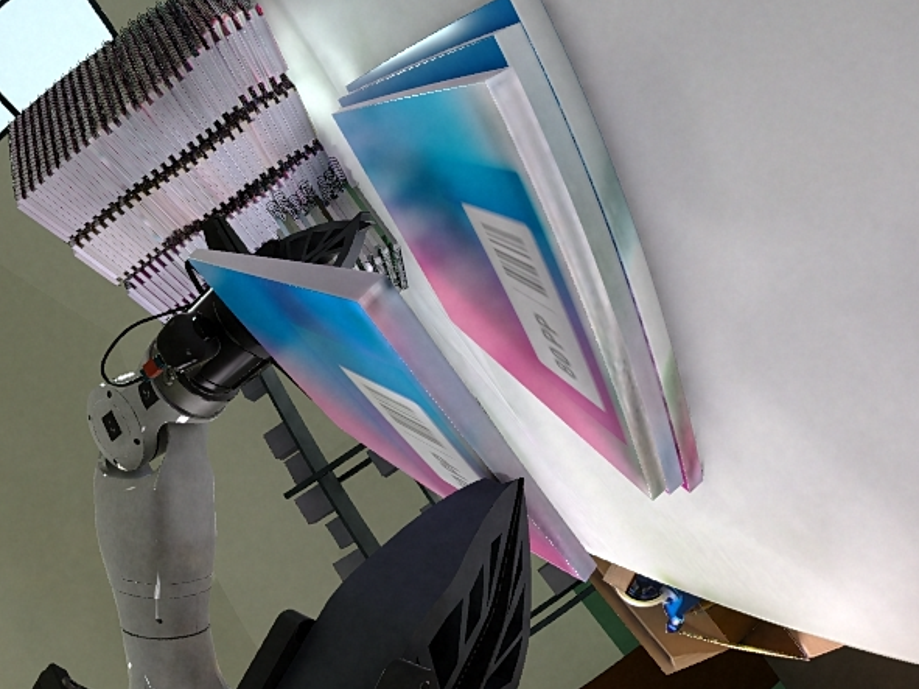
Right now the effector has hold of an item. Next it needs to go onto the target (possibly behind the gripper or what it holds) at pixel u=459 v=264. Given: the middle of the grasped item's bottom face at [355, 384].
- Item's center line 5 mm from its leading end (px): [346, 393]
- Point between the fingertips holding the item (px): [526, 479]
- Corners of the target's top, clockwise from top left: [330, 114], [485, 79], [653, 502], [451, 321]
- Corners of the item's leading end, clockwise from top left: [197, 248], [385, 274], [597, 565], [346, 417]
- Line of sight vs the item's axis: 81°
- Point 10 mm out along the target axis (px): [440, 276]
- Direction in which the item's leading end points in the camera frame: [0.63, -0.68, 0.37]
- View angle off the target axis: 78°
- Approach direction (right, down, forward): [0.82, -0.56, 0.13]
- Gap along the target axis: 65.1 mm
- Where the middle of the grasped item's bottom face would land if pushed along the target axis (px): [482, 297]
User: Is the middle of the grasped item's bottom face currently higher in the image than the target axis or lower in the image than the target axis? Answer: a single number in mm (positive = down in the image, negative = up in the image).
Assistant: 17.1
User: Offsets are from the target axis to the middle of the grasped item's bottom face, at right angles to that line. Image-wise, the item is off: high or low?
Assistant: Low
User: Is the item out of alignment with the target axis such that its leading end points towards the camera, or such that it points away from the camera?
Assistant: Away
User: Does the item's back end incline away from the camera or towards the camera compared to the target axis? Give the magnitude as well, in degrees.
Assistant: 15° towards
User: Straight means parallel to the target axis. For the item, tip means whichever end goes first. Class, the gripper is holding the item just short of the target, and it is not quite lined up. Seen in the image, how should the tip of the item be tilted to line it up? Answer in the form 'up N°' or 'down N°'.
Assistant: down 12°
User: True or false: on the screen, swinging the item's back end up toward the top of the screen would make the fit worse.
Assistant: False
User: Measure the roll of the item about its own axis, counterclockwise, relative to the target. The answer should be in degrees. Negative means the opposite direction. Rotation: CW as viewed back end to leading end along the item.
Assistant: -1
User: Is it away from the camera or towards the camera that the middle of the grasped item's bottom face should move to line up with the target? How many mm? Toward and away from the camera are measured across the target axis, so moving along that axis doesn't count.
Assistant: Hard to tell from this view: somewhere between 11.0 mm towards and 2.0 mm away. I'd look again from closer, or from another side.
